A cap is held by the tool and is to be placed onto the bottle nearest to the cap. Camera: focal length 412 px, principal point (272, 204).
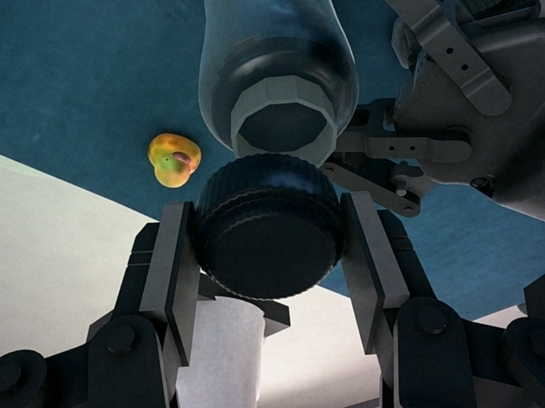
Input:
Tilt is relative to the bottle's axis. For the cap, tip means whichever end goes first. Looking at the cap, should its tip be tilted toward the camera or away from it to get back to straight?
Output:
toward

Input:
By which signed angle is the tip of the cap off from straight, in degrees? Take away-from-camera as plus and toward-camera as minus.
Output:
+12.0°

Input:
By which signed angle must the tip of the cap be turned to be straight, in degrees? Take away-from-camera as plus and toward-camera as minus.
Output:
-12.0°

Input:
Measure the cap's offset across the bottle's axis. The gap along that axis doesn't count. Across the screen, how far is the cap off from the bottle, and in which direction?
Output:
7.1 mm to the left

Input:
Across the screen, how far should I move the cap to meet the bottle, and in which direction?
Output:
7.1 mm to the right

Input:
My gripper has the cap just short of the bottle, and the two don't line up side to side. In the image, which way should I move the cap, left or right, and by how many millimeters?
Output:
Right, 7.1 mm

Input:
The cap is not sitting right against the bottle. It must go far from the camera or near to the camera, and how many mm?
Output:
Near to the camera, by 1.3 mm.
